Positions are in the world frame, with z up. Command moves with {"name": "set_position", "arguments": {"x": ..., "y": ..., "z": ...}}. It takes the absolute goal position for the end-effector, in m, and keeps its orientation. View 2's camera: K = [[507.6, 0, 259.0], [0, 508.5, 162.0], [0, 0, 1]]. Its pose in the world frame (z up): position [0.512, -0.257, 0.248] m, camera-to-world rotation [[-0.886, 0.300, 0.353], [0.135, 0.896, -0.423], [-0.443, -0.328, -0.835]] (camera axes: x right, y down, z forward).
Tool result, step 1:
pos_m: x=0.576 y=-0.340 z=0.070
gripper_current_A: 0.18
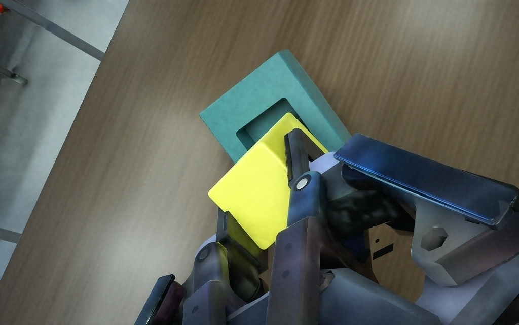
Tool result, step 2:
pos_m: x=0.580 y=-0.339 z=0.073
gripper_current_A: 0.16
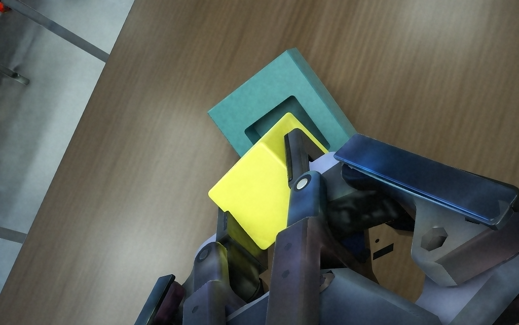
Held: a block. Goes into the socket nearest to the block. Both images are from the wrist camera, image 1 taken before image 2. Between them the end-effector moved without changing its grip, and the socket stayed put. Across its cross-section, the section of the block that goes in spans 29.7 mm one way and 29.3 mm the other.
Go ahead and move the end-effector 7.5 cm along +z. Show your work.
Now at x=0.580 y=-0.339 z=0.073
Move by x=0.000 y=0.000 z=0.075
x: 0.580 + 0.000 = 0.580
y: -0.339 + 0.000 = -0.339
z: 0.073 + 0.075 = 0.148
So: {"name": "set_position", "arguments": {"x": 0.580, "y": -0.339, "z": 0.148}}
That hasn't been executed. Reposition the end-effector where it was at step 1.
{"name": "set_position", "arguments": {"x": 0.576, "y": -0.340, "z": 0.070}}
